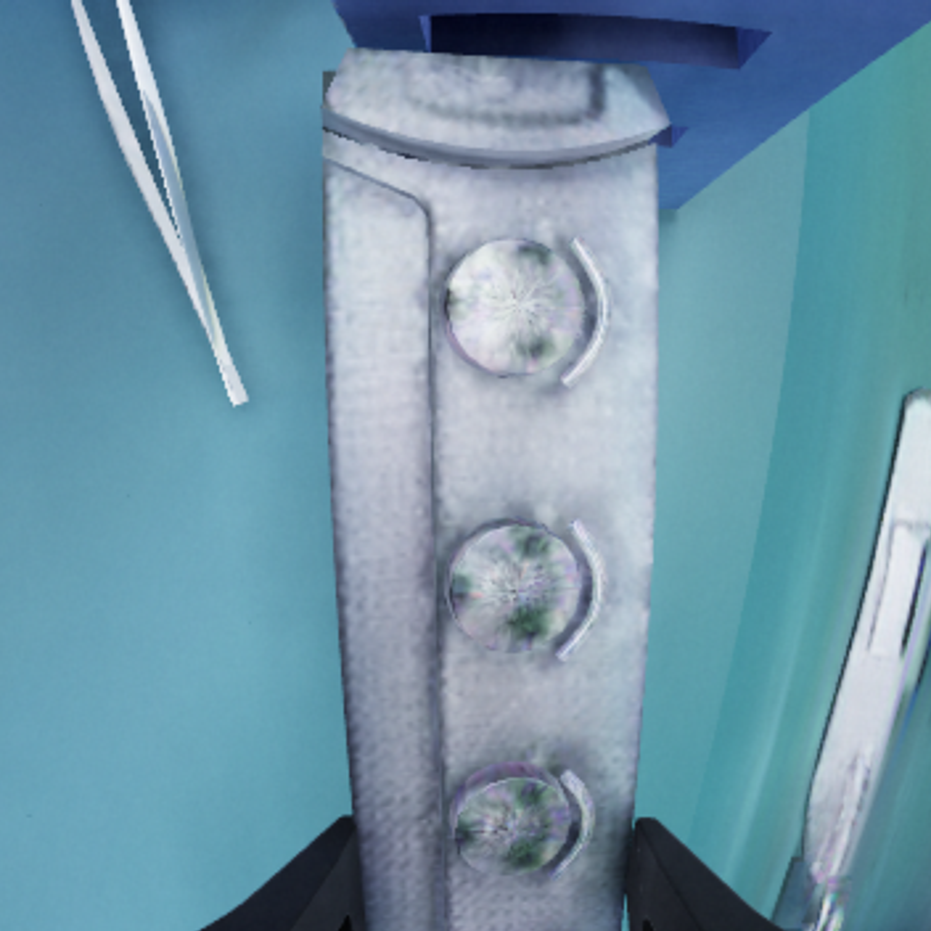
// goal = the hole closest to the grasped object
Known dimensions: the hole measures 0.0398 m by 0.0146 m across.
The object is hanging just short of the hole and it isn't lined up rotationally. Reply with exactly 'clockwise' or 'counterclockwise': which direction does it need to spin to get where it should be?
counterclockwise

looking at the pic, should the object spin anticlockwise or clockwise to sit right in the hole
anticlockwise

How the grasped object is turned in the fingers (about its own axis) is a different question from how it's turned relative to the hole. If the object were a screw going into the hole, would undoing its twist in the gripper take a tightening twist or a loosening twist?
It would take a loosening twist of 11 degrees.

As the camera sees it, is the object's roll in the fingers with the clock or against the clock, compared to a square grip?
with the clock

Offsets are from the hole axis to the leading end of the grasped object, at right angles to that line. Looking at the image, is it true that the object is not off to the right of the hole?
Yes

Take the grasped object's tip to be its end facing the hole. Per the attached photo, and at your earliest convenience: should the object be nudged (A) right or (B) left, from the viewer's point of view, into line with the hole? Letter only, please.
A
